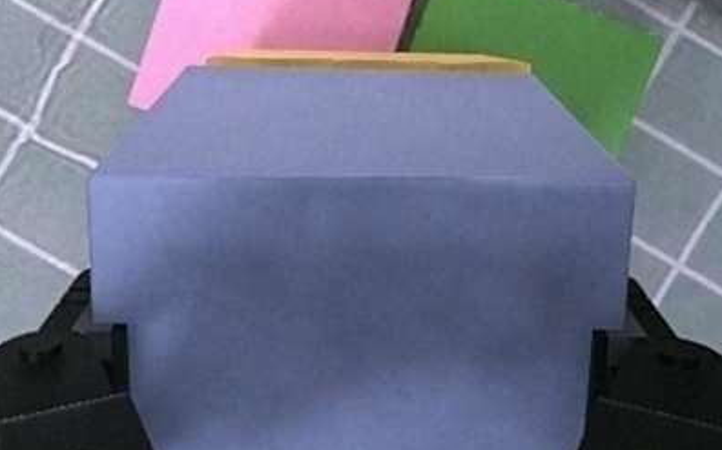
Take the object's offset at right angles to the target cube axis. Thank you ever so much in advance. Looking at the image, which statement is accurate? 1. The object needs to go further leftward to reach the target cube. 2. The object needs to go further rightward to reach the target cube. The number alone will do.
2
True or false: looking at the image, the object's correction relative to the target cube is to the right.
True
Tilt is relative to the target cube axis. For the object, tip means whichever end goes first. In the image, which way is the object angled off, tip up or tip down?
Tip up
